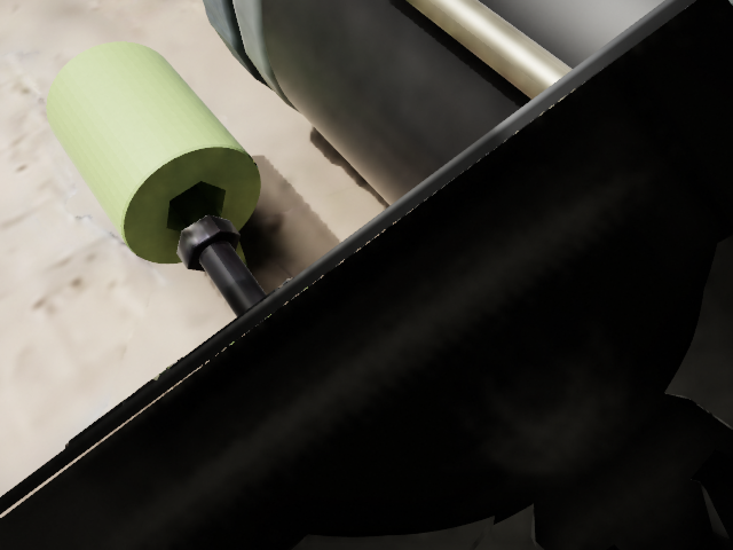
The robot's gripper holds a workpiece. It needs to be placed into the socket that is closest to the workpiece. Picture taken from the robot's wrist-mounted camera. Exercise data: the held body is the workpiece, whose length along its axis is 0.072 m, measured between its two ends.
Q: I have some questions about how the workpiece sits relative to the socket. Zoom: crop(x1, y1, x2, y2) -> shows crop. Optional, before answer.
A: crop(110, 130, 330, 350)
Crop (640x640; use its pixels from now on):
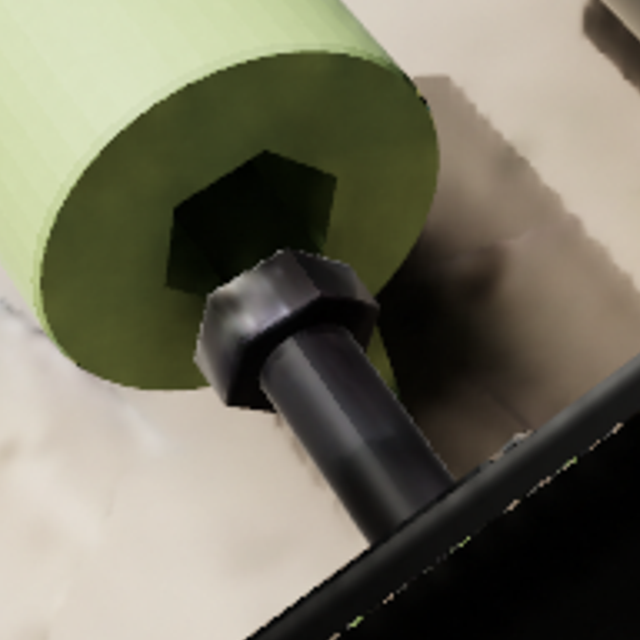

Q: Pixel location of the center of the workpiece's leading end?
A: x=269, y=307

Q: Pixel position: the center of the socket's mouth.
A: x=252, y=231

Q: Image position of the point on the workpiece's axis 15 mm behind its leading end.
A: x=372, y=454

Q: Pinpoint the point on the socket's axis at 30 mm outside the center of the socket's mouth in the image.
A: x=469, y=516

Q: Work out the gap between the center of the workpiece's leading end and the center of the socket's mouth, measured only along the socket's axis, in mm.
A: 3.8 mm

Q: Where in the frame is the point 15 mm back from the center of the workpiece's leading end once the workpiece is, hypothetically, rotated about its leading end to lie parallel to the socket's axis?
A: x=372, y=445

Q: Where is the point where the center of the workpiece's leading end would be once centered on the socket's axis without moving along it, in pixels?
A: x=277, y=264

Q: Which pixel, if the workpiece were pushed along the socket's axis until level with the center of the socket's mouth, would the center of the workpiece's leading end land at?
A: x=245, y=274

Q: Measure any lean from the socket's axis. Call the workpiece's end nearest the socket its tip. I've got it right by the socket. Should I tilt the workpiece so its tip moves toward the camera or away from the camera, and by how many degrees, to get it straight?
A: Tip away from the camera, 4°

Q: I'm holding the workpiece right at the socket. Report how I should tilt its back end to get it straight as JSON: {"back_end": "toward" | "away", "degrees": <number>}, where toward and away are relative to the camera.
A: {"back_end": "toward", "degrees": 4}

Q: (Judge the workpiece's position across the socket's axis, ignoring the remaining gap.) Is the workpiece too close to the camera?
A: No.

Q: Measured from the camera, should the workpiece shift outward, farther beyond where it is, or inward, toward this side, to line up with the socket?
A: Inward
